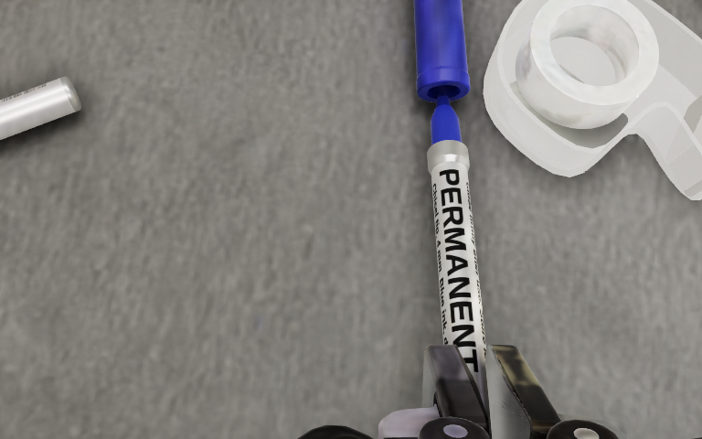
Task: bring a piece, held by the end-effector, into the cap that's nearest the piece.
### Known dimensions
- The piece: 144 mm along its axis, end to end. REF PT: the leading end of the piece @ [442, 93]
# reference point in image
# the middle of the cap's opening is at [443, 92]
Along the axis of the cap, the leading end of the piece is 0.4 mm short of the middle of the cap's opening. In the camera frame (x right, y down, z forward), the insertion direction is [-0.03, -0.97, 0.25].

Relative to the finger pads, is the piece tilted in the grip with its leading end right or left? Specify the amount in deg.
left, 1 degree
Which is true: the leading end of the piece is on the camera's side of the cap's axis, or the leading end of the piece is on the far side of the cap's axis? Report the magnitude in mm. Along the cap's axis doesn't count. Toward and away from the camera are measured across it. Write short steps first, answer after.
Leading end at [442, 93], cap at [443, 92]
Gap along the axis ≈ 0.4 mm
Pushed straight in, it lands at [442, 92]
Its miss has a component of 0.2 px towards the camera
Scale that way ≈ 1.36 px/mm
Offset = 0.2 / 1.36 = 0.1 mm
Final answer: camera's side, 0.1 mm
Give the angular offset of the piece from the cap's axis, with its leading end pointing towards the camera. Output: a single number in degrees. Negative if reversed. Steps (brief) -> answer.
If it were straight, the piece would be seen about 66° from end-on
It's seen about 46° from end-on
Its tail end leans 66 - 46 = 20° towards the camera, so its leading end points away from the camera
Final answer: -20
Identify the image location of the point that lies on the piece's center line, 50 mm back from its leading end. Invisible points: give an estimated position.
[454, 233]
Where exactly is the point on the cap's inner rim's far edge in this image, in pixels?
[443, 98]
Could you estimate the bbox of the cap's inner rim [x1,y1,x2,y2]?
[427, 85, 459, 98]
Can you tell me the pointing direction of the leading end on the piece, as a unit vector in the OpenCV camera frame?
[0.01, -0.83, 0.56]
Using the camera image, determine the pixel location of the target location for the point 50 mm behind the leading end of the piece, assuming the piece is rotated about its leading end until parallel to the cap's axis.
[452, 257]
